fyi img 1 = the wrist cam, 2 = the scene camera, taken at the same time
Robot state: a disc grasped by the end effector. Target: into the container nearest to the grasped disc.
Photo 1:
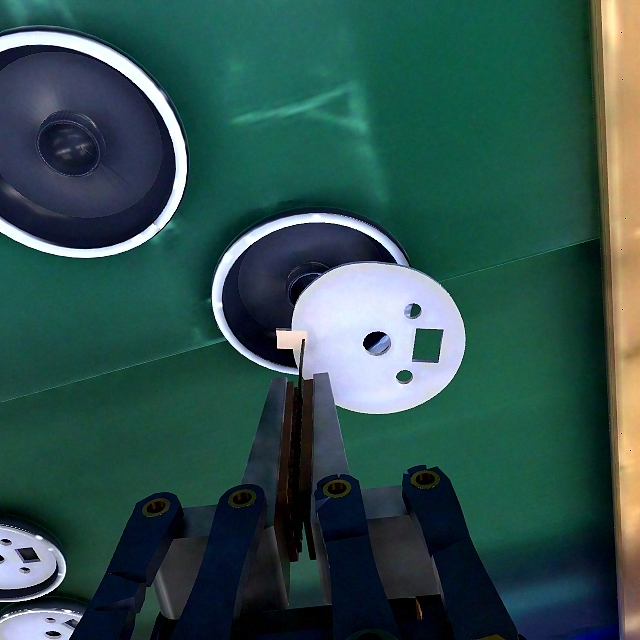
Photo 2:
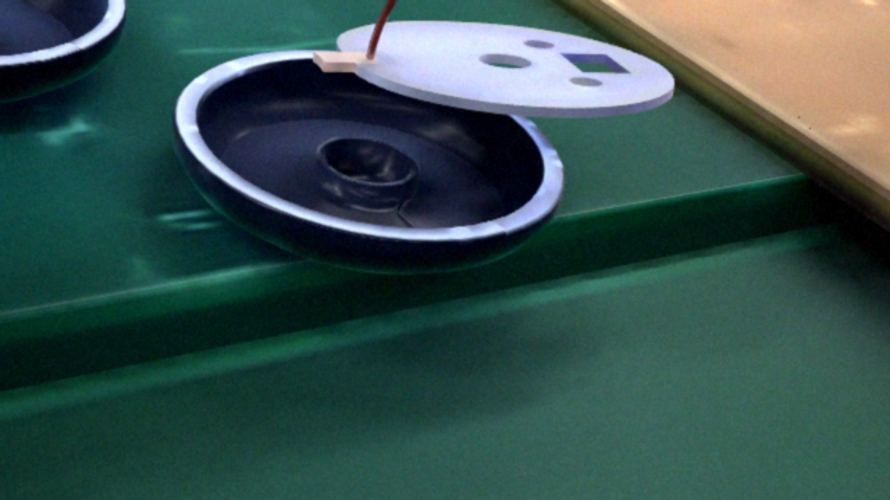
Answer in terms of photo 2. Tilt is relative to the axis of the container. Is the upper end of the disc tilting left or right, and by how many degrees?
Left, 6.3 degrees
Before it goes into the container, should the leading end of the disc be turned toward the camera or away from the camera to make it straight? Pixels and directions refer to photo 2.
away
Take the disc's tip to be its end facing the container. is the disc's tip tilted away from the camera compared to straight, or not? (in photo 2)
no
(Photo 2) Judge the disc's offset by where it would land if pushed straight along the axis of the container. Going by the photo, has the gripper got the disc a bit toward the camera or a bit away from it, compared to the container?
A bit away from the camera, 1.5 mm.
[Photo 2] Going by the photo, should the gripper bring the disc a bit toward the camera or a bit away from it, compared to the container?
A bit toward the camera, 1.5 mm.
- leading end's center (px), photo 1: [370, 342]
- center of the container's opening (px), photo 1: [313, 301]
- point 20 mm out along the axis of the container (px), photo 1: [317, 340]
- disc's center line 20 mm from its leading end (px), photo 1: [375, 376]
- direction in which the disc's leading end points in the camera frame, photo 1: [-0.02, -0.47, 0.88]
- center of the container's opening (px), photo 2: [372, 136]
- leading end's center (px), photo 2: [493, 70]
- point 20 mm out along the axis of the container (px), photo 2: [393, 28]
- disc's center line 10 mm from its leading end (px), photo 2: [499, 11]
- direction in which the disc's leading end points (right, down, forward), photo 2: [-0.09, 0.93, 0.36]
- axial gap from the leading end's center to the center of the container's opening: 15.7 mm
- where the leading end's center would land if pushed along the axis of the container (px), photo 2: [474, 153]
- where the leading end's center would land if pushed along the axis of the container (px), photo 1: [364, 311]
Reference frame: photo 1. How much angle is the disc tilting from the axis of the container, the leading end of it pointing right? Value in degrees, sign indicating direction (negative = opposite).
1.2
